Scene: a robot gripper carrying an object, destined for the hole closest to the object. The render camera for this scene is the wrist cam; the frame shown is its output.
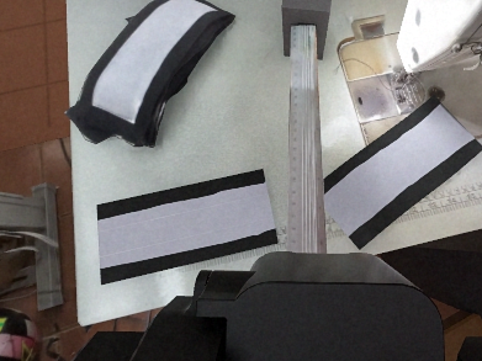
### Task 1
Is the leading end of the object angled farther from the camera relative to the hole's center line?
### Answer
yes
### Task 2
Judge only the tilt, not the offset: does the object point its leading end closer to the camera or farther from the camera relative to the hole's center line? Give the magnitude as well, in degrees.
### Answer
farther, 14°
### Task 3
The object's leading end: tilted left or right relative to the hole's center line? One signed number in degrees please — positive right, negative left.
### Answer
-5
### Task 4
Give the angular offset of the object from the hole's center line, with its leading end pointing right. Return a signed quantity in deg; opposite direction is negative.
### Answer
-5
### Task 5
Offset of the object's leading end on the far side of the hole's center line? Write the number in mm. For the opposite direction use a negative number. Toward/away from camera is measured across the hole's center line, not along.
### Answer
0.1
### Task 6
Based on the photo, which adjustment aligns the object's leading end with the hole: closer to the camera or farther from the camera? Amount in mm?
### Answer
closer, 0.1 mm
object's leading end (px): (303, 26)
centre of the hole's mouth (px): (303, 24)
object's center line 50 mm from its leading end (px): (303, 55)
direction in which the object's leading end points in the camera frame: [0.01, -0.88, 0.47]
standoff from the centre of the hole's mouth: 2.5 mm
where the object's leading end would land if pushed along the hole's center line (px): (303, 24)
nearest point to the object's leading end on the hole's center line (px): (303, 26)
